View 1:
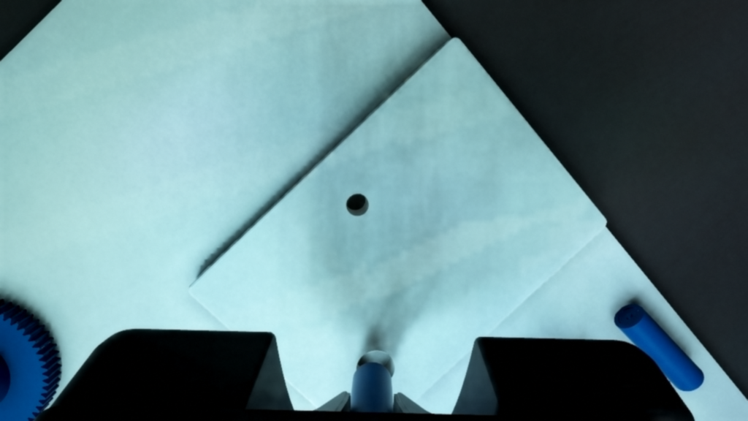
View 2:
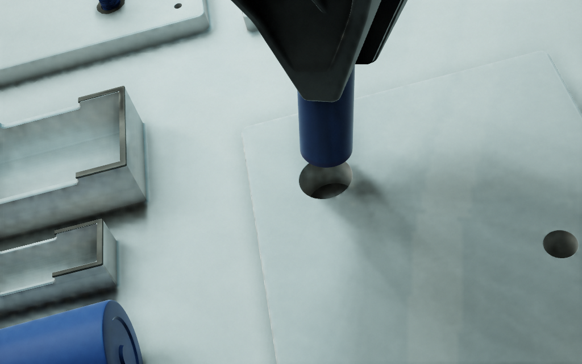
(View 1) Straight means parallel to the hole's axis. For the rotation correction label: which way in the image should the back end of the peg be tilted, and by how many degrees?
Right, 4.8°

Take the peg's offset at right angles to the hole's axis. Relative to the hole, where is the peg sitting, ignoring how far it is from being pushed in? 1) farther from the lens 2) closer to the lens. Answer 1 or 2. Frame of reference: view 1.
2

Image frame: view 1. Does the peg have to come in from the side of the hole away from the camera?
No

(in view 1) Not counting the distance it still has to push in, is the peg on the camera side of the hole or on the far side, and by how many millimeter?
On the camera side, 1.3 mm.

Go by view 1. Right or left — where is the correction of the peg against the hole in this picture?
Right

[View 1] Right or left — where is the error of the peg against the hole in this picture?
Left

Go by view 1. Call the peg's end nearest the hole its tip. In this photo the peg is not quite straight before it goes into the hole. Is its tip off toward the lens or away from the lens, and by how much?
Away from the lens, 8.2°
